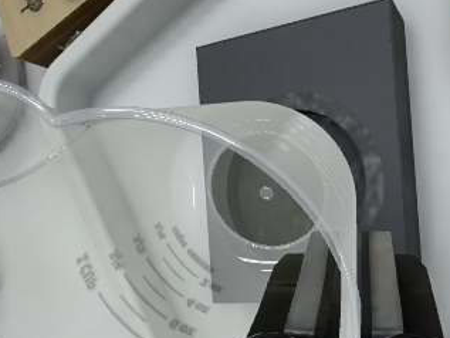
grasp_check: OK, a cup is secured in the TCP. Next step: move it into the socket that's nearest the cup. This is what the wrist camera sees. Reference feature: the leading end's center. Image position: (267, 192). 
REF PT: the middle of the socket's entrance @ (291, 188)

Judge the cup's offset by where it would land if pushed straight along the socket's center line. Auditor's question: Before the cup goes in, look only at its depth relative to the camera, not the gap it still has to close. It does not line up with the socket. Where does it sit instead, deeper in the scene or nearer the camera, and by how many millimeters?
Nearer the camera, 11.2 mm
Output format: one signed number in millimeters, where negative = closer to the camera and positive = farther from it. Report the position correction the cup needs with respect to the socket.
11.2
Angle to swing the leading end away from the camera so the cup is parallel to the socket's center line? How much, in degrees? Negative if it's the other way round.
-16.4
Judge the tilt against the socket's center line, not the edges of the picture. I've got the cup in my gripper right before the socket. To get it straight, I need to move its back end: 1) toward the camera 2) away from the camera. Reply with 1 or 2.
2
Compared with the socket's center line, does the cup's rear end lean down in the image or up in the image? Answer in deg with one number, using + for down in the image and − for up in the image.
18.4
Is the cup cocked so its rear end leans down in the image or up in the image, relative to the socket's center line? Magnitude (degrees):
Down, 18.4°
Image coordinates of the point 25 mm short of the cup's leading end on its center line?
(246, 215)
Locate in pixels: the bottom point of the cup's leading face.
(265, 260)
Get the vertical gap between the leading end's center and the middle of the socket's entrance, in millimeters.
41.6 mm
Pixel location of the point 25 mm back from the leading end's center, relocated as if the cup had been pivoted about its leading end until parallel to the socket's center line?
(227, 188)
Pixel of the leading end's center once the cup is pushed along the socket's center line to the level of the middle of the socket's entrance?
(312, 196)
